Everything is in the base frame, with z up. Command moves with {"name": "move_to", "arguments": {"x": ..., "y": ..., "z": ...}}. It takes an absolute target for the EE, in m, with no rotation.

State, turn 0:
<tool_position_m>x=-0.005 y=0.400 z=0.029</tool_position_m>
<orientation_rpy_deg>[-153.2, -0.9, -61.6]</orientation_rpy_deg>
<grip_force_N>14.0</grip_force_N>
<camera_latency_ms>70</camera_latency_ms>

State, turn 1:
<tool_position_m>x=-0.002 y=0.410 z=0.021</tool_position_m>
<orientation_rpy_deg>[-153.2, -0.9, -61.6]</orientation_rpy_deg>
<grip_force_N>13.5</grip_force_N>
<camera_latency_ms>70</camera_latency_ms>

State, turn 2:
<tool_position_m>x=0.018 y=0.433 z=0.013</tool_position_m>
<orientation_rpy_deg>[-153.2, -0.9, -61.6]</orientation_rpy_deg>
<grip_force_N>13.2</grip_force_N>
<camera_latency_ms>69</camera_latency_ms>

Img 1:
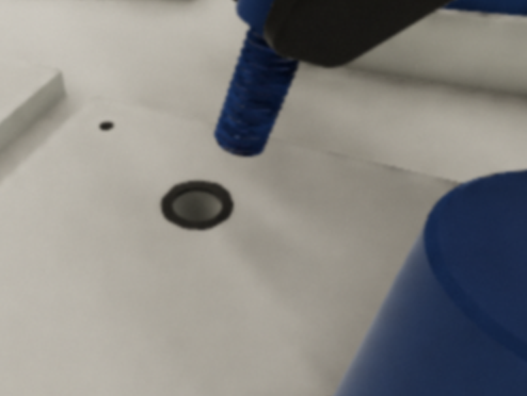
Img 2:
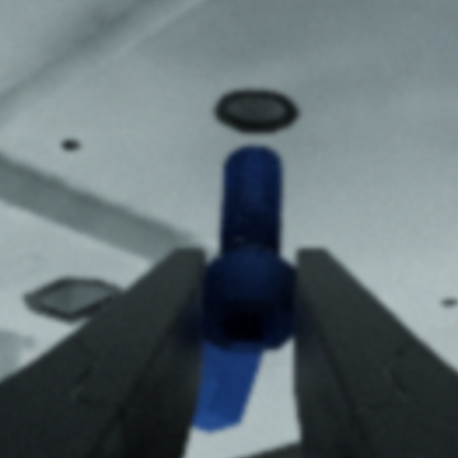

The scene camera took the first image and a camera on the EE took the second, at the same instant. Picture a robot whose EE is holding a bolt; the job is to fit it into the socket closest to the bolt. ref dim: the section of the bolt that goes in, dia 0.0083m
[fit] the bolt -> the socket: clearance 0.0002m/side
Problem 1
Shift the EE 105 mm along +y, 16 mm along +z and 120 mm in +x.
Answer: {"name": "move_to", "arguments": {"x": 0.138, "y": 0.538, "z": 0.029}}
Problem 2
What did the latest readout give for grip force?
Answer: 13.2 N
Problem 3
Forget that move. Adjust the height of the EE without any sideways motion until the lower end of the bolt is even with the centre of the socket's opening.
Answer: {"name": "move_to", "arguments": {"x": 0.018, "y": 0.433, "z": 0.000}}
